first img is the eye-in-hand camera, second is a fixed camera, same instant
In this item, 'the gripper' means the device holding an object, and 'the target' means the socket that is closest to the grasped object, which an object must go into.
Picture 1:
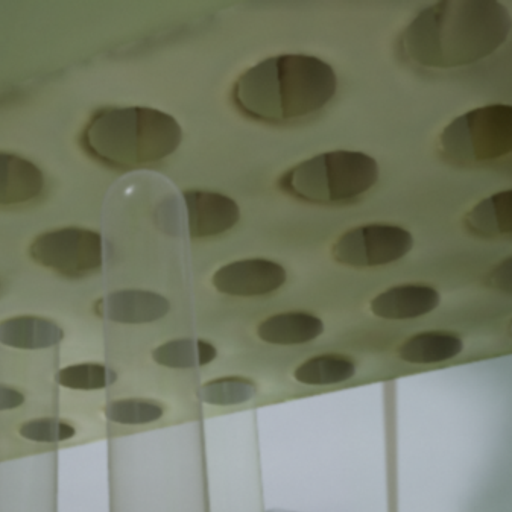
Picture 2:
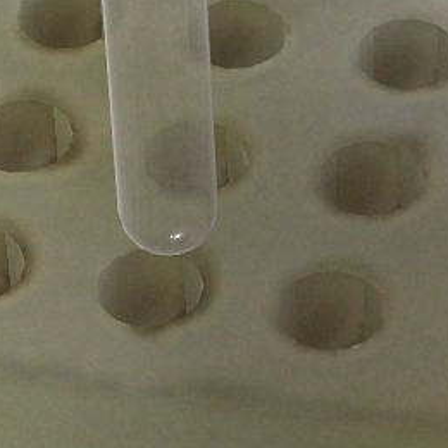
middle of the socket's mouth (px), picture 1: [135, 136]
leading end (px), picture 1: [141, 176]
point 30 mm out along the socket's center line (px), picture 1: [140, 344]
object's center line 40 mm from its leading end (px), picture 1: [157, 467]
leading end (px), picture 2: [170, 242]
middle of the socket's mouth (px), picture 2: [149, 287]
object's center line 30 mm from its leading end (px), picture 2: [157, 45]
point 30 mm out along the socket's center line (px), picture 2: [136, 98]
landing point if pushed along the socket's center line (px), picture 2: [171, 260]
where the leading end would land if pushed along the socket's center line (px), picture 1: [141, 157]
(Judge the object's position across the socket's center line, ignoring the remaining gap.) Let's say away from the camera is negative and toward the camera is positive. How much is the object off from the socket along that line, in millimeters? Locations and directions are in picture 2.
-4 mm
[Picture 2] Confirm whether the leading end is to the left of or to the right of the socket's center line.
right
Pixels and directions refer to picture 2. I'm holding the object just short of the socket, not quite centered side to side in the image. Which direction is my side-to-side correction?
Leftward.
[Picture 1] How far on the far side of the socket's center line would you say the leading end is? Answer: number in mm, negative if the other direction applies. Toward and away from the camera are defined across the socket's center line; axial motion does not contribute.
+5
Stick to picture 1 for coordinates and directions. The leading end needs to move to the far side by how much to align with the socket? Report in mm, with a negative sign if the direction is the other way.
-5
